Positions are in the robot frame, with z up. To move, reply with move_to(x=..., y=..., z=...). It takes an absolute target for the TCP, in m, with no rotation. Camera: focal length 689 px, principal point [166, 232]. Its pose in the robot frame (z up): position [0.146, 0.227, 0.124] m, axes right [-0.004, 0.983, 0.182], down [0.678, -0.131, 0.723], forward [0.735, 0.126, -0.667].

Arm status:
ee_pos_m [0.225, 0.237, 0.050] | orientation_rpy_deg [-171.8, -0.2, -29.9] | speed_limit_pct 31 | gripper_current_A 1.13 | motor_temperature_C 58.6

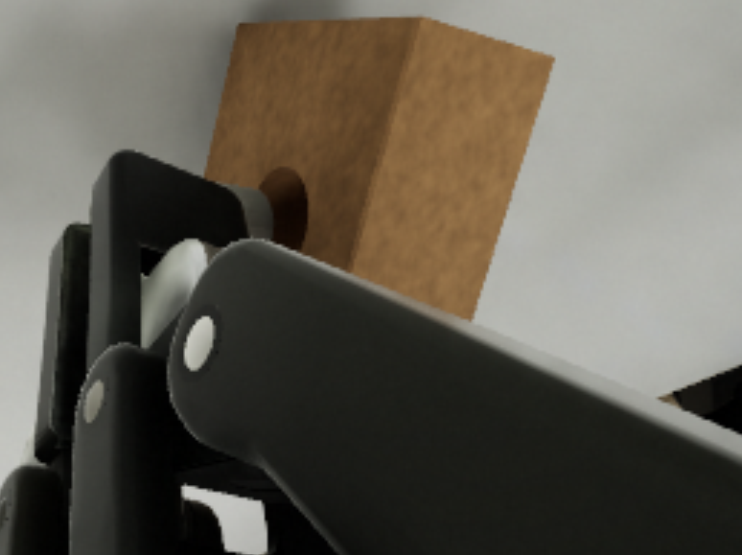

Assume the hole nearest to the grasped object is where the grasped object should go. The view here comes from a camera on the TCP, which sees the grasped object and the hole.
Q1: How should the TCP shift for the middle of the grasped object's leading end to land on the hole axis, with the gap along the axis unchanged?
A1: move_to(x=0.222, y=0.238, z=0.051)
